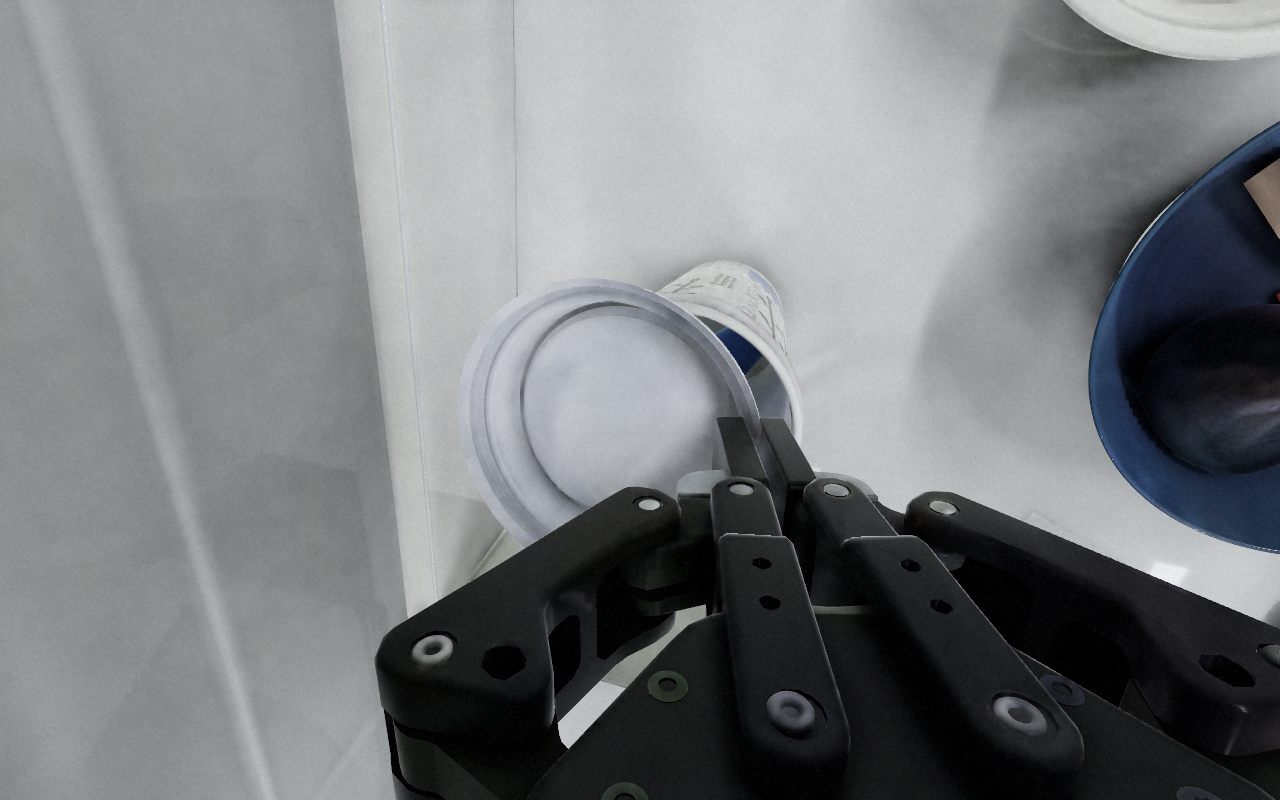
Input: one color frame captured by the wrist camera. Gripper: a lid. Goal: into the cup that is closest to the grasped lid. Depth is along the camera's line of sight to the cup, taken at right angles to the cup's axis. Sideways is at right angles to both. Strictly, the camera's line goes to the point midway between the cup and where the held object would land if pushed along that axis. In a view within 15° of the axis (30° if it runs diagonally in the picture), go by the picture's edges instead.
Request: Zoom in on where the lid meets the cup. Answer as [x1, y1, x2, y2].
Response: [360, 90, 880, 610]
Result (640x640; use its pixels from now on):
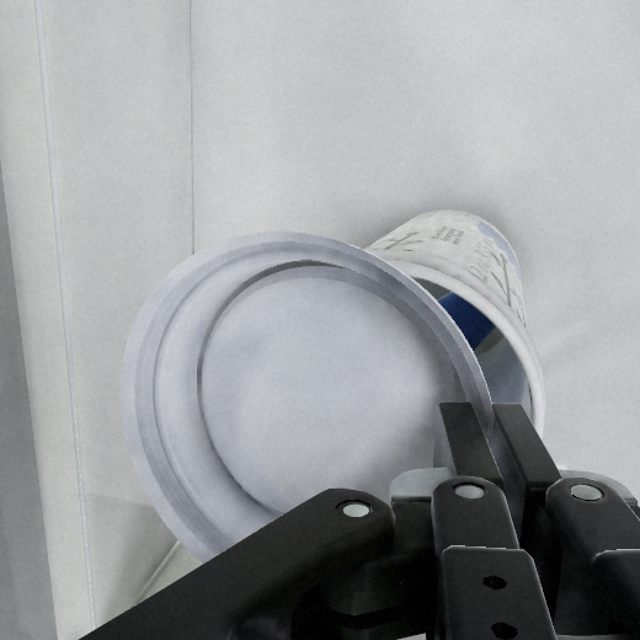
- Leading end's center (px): (326, 407)
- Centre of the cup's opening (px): (387, 408)
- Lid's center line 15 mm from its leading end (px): (302, 428)
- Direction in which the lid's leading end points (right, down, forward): [0.34, -0.30, 0.89]
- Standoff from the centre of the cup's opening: 37 mm
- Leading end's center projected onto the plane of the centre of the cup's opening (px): (362, 349)
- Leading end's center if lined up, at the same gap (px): (356, 473)
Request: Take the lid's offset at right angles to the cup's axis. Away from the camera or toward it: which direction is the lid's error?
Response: Toward the camera.
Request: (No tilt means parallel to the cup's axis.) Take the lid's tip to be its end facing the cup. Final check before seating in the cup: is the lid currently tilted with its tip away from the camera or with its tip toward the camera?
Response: It is tilted with its tip 3.8° away from the camera.
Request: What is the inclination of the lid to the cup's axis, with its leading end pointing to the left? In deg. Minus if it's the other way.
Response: -7.4
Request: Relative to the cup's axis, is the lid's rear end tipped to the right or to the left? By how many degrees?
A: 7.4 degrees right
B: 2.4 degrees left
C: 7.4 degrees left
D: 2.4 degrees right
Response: C
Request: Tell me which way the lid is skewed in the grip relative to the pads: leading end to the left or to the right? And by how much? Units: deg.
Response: 20.6 degrees right
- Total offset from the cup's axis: 20 mm
